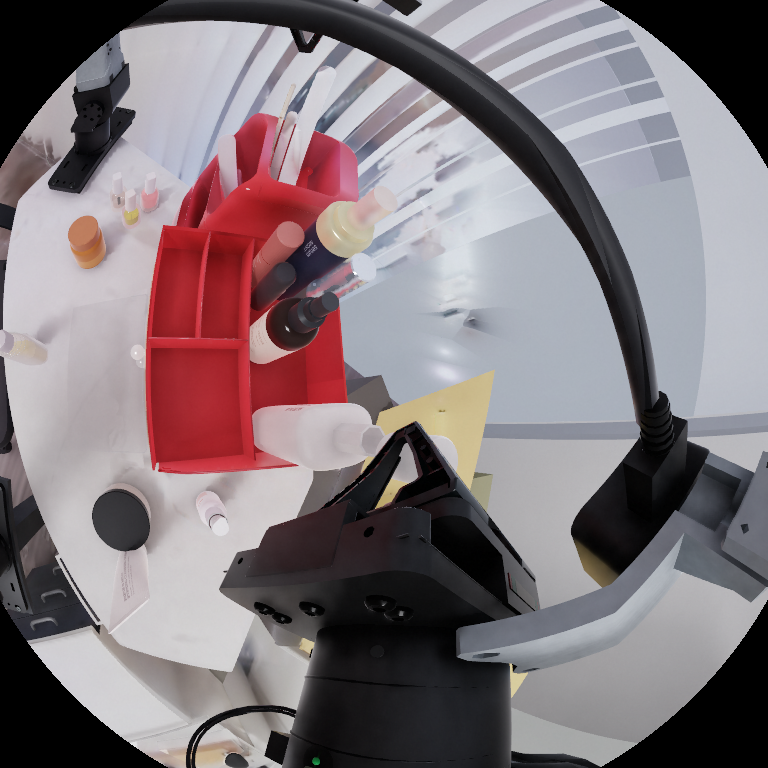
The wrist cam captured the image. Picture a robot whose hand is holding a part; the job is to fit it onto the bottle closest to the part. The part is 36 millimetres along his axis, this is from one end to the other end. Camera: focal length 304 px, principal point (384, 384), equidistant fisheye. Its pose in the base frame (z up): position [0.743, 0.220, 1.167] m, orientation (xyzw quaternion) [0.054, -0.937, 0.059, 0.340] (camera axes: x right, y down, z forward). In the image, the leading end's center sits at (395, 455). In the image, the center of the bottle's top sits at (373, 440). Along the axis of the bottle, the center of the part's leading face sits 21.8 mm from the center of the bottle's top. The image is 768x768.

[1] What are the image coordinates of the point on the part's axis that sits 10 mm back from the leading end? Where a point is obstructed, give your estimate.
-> (406, 457)
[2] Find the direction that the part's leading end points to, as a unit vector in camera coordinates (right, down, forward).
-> [-0.55, 0.09, 0.83]
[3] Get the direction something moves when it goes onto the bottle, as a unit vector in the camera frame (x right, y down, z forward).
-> [-0.64, 0.07, 0.76]
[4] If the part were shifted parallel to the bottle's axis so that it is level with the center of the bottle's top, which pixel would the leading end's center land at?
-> (371, 451)
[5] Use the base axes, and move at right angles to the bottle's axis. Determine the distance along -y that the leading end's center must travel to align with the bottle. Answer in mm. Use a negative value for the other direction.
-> +6.7
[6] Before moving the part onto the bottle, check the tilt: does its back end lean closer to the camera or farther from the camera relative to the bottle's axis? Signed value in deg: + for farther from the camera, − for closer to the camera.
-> -7
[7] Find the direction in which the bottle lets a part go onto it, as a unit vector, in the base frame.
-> [0.00, 0.00, -1.00]
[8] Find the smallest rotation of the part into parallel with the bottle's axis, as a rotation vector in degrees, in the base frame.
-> [0, -7, 0]
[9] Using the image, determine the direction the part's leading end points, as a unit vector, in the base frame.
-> [-0.12, 0.00, -0.99]
